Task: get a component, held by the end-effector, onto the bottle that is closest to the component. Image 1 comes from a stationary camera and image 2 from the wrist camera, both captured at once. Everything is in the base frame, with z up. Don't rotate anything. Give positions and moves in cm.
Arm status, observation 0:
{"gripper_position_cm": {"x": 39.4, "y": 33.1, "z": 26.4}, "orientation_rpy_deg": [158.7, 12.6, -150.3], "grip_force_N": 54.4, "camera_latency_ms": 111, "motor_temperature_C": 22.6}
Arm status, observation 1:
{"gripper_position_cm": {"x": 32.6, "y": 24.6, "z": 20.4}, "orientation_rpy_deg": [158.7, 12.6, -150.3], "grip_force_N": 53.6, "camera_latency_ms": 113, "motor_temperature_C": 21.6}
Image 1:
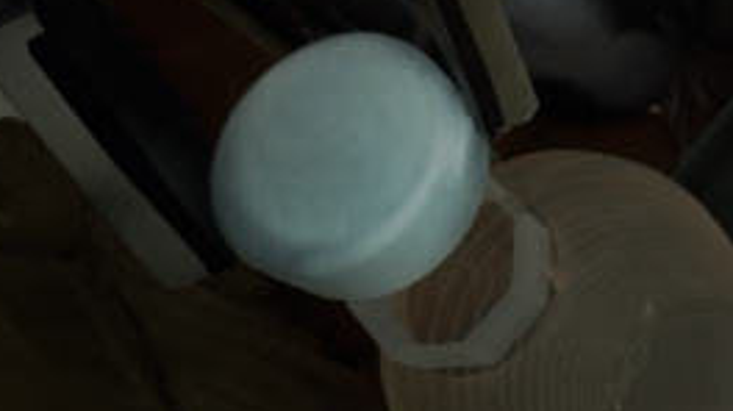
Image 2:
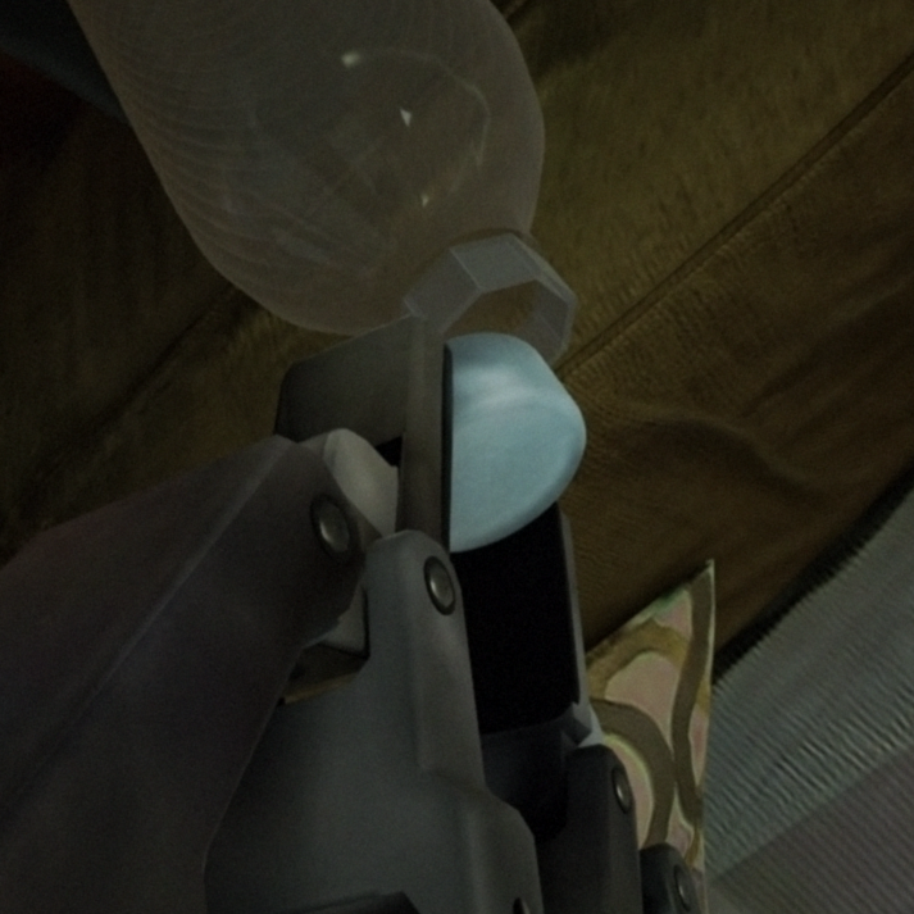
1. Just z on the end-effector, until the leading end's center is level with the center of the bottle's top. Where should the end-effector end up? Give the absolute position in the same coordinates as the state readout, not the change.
{"x": 32.6, "y": 24.6, "z": 20.0}
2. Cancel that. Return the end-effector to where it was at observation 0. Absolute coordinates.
{"x": 39.4, "y": 33.1, "z": 26.4}
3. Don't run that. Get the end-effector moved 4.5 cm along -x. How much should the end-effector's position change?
{"x": -4.5, "y": 0.0, "z": 0.0}
